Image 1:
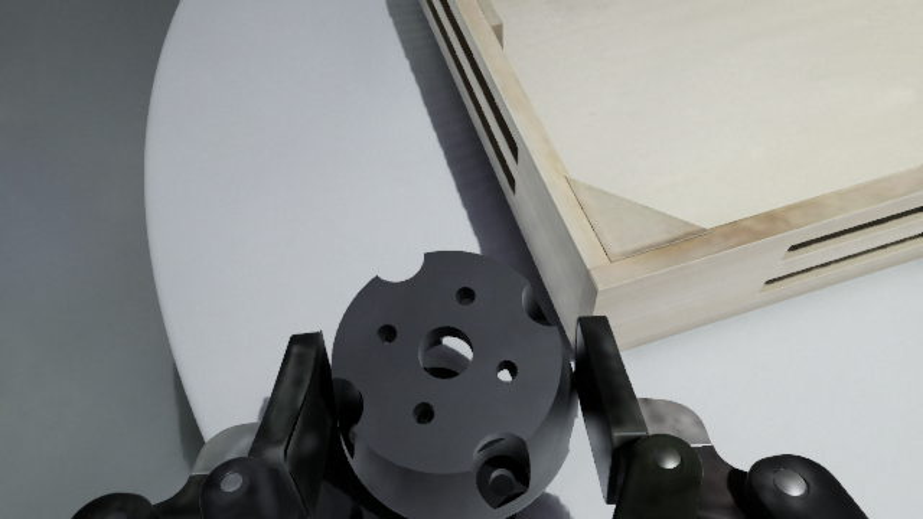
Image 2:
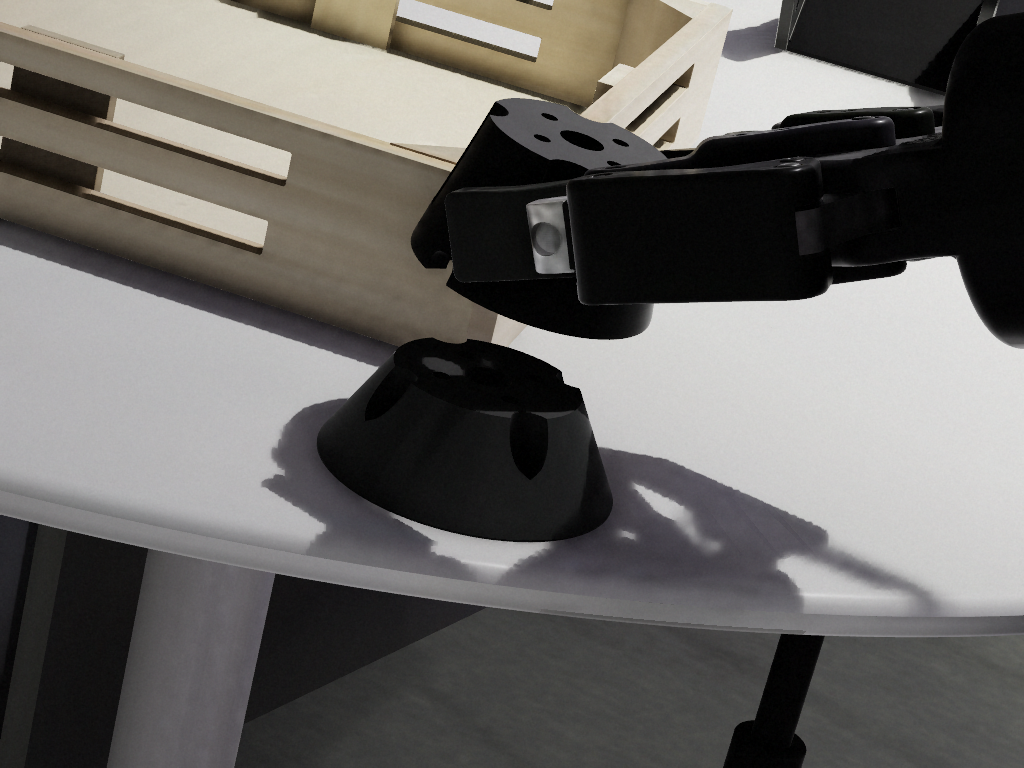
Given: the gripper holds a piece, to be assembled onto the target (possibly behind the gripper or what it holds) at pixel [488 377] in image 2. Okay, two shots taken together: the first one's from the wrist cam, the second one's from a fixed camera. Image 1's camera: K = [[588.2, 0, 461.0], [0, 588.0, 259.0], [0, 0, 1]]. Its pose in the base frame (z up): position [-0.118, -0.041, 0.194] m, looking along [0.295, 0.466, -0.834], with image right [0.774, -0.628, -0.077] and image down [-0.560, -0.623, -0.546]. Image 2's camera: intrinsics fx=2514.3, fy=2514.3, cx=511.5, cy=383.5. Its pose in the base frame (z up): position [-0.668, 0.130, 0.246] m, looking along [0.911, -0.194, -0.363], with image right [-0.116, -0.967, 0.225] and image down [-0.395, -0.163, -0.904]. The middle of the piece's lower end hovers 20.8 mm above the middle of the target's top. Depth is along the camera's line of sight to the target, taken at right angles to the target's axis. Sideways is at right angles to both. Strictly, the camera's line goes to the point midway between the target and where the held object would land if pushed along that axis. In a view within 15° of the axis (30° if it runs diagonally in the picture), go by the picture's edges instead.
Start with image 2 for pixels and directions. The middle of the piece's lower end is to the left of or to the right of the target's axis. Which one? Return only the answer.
Right
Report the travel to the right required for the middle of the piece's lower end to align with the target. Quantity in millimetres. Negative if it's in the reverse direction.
-4.4
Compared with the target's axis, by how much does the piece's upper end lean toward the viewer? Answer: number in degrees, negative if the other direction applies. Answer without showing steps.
2
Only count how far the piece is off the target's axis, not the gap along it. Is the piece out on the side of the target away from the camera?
Yes
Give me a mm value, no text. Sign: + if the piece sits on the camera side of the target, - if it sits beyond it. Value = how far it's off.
-19.3
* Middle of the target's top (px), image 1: (396, 440)
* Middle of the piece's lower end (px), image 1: (456, 397)
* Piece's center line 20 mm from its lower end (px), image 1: (451, 375)
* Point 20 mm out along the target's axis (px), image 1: (383, 418)
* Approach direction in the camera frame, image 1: [0.08, 0.55, 0.83]
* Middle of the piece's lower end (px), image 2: (531, 277)
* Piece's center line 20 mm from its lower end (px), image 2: (558, 205)
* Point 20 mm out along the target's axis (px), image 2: (506, 301)
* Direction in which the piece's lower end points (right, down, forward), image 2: [-0.32, 0.86, 0.39]
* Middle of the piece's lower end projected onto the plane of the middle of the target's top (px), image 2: (512, 354)
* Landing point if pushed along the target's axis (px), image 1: (462, 422)
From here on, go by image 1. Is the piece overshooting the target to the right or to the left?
right
